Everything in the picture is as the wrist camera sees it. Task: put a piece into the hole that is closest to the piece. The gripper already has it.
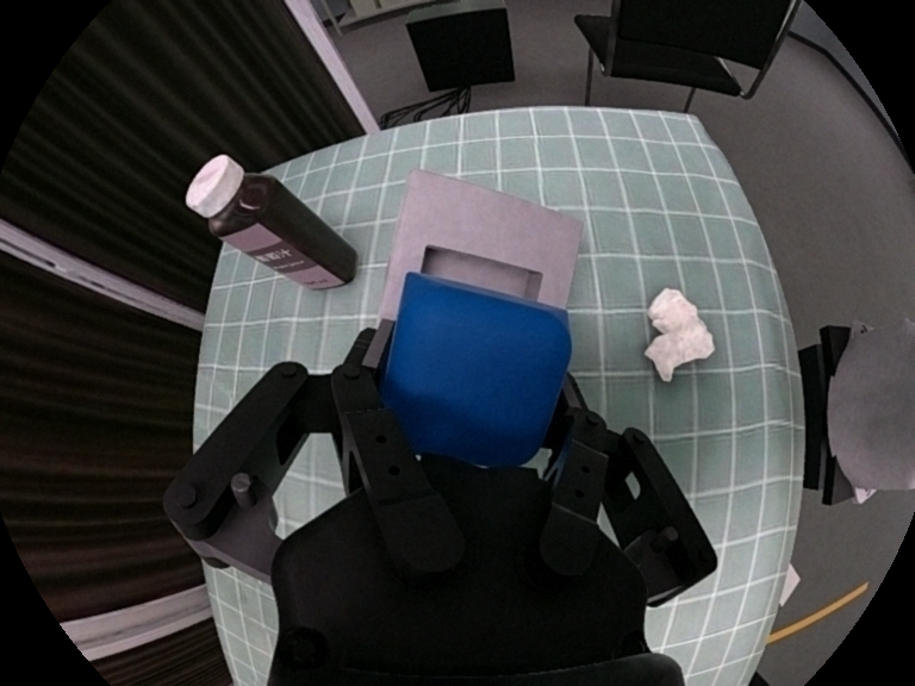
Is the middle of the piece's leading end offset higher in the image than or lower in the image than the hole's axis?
lower
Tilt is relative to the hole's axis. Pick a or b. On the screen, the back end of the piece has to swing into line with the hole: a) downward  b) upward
a
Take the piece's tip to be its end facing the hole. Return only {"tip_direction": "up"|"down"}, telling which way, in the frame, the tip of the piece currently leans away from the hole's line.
{"tip_direction": "down"}
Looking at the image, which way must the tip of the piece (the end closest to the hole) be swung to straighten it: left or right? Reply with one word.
left
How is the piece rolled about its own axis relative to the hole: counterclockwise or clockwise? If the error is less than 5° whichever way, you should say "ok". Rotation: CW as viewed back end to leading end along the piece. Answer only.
ok
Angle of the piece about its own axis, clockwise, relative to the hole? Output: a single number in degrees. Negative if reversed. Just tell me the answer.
+1.3
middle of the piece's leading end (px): (463, 351)
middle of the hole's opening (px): (475, 321)
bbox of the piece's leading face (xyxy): [386, 271, 541, 421]
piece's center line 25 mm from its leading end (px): (468, 364)
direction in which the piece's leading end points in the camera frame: [-0.07, -0.20, 0.98]
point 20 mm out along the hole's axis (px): (488, 328)
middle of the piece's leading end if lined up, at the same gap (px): (487, 327)
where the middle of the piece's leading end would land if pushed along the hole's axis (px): (453, 342)
